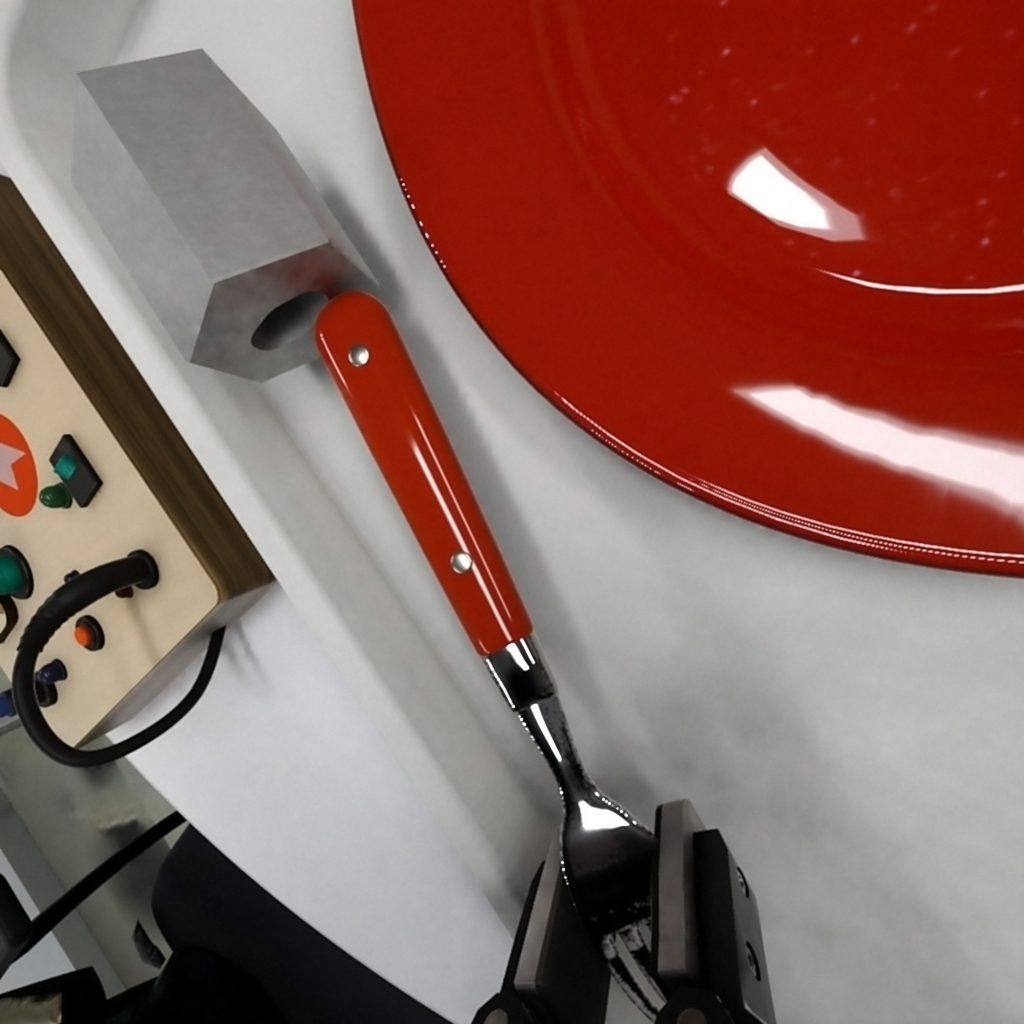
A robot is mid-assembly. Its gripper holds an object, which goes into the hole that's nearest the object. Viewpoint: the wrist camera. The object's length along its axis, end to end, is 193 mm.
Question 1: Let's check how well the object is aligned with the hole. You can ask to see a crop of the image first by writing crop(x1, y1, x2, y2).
crop(130, 150, 520, 540)
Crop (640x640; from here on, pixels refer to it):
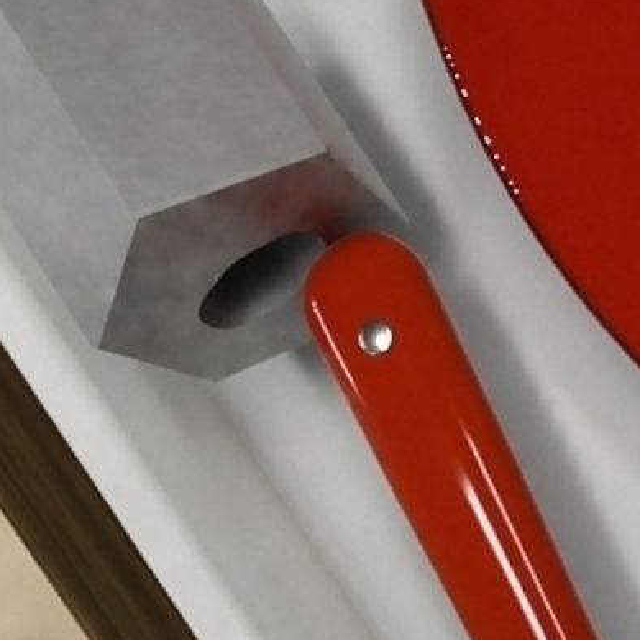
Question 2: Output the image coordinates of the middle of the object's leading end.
(341, 243)
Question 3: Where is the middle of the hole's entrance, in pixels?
(263, 282)
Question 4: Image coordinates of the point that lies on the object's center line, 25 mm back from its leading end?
(418, 401)
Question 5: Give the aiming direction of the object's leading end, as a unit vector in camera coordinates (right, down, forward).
[-0.44, -0.90, 0.05]
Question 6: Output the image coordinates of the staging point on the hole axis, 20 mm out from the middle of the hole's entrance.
(341, 401)
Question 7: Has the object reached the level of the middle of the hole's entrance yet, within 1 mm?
Yes
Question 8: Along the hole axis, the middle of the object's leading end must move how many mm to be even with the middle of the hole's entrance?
0 mm
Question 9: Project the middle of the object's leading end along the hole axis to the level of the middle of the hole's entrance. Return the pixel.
(340, 241)
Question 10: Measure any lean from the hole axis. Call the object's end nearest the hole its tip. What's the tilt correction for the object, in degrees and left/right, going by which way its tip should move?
7° left
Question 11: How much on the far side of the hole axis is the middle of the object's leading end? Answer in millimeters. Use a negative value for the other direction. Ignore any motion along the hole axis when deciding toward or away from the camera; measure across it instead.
1
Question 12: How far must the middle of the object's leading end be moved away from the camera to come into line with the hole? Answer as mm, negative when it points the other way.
-1
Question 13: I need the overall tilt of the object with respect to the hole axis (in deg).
7
